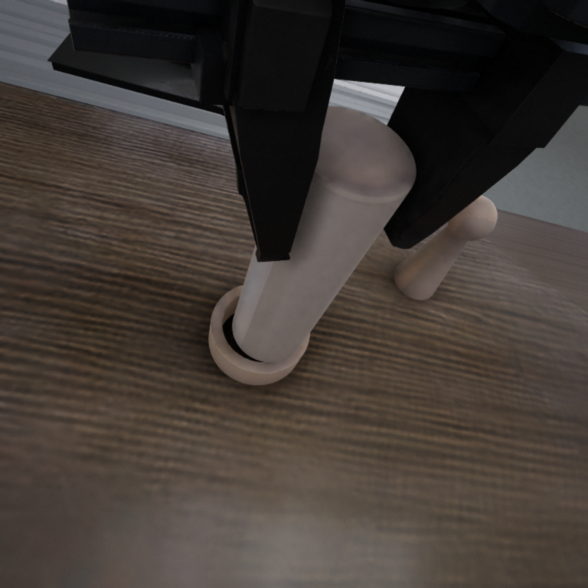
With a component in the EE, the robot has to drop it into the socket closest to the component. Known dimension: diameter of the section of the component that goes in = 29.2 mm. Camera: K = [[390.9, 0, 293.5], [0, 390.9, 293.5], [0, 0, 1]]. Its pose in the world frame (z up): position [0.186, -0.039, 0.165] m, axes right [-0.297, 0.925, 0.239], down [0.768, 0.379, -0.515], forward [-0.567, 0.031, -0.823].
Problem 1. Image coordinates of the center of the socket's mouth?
(262, 324)

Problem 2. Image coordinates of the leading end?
(268, 328)

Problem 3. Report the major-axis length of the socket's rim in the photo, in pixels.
79 px

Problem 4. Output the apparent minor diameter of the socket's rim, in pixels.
69 px

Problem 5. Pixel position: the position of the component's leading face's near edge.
(256, 360)

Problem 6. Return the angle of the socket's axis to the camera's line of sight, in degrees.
29°

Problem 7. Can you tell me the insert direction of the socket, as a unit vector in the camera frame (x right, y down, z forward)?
[-0.24, 0.52, 0.82]

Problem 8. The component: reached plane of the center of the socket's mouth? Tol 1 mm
Yes

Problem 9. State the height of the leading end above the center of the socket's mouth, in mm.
0 mm

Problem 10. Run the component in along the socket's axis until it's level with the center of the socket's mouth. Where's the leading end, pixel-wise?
(268, 329)

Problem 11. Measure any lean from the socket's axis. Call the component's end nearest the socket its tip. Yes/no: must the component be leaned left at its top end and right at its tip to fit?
yes

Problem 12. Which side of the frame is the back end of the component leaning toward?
Right

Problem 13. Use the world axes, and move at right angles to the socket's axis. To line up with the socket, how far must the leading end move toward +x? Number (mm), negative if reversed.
-1

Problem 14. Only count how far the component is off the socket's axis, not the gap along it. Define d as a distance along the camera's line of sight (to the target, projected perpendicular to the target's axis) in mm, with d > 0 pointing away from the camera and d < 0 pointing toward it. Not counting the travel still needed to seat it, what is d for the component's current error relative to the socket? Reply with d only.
-1

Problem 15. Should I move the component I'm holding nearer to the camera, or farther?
I should move it farther.

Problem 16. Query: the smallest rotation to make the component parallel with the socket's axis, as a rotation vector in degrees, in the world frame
[2, 0, 0]

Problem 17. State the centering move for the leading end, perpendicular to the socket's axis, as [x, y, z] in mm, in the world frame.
[-0.8, -2.9, 0.0]

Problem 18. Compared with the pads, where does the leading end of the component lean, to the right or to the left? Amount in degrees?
Left, 1°

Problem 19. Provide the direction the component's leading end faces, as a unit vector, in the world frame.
[0.00, -0.03, -1.00]
